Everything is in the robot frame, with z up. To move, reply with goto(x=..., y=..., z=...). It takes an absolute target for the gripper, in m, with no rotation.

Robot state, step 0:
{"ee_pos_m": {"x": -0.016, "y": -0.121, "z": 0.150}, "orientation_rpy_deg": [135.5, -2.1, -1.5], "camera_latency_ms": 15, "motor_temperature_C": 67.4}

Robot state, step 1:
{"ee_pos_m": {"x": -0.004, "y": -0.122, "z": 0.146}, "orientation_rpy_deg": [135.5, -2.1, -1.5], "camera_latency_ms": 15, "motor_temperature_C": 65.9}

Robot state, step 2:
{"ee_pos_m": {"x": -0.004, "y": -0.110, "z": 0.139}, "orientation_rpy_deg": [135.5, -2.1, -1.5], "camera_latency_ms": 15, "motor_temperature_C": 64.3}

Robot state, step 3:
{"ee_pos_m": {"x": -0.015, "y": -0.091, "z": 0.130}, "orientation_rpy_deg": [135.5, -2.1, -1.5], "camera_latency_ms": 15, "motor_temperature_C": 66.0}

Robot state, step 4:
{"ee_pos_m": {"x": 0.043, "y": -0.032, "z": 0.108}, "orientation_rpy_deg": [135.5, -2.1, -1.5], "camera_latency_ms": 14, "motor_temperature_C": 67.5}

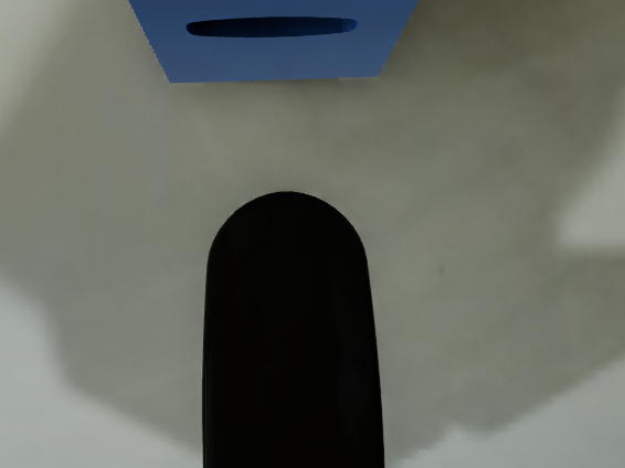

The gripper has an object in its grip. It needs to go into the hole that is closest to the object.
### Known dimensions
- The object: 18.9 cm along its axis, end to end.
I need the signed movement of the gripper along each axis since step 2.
{"x": 0.047, "y": 0.078, "z": -0.031}
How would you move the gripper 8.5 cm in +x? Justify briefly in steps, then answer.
Now at {"x": 0.043, "y": -0.032, "z": 0.108}
Move by {"x": 0.085, "y": 0.000, "z": 0.000}
x: 0.043 + 0.085 = 0.128
y: -0.032 + 0.000 = -0.032
z: 0.108 + 0.000 = 0.108
Answer: goto(x=0.128, y=-0.032, z=0.108)
